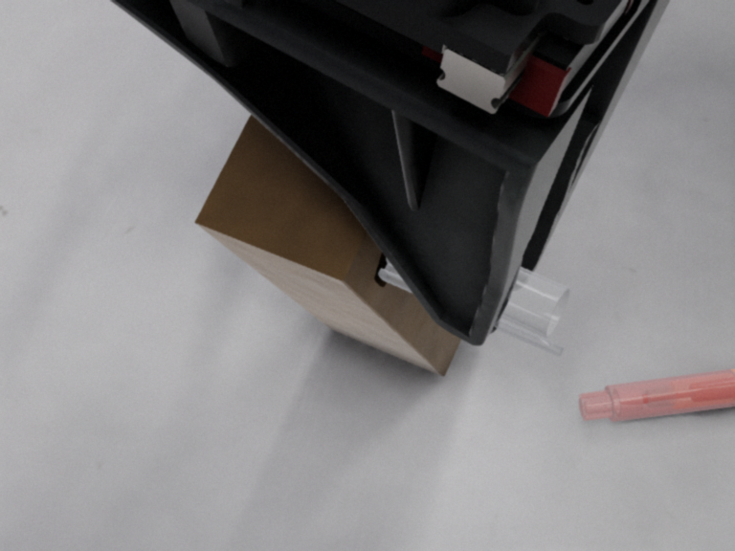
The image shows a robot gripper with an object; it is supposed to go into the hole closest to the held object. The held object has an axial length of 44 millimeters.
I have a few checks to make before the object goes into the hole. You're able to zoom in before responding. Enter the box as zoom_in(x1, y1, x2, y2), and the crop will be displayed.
zoom_in(320, 100, 660, 440)
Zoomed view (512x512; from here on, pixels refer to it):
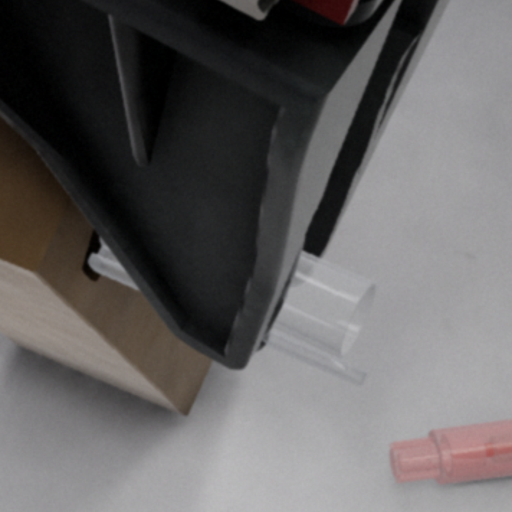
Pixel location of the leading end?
(113, 222)
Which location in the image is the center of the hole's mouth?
(113, 223)
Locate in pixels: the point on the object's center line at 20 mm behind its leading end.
(230, 275)
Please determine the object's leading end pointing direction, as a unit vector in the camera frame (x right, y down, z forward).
[-0.85, -0.40, 0.36]
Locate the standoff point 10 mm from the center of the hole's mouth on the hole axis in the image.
(171, 244)
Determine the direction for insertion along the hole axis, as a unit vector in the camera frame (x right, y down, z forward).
[-0.85, -0.33, 0.41]
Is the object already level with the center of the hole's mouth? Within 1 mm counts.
yes
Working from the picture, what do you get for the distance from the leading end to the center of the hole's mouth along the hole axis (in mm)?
0.8
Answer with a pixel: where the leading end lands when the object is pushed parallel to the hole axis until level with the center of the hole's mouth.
(109, 221)
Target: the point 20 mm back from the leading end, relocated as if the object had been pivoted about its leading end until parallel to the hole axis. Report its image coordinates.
(232, 266)
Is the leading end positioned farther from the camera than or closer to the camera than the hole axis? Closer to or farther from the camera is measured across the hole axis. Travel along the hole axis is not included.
closer
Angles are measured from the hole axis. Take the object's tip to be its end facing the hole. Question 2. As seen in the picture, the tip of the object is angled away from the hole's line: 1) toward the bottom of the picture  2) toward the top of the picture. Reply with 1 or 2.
2
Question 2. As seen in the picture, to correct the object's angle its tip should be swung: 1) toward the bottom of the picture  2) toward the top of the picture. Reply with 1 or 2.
1
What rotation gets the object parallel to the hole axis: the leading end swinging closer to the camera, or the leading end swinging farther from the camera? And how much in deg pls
3° farther
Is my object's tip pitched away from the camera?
No.
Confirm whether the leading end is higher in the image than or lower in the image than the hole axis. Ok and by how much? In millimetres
0.1 mm higher
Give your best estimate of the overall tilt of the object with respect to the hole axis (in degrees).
5
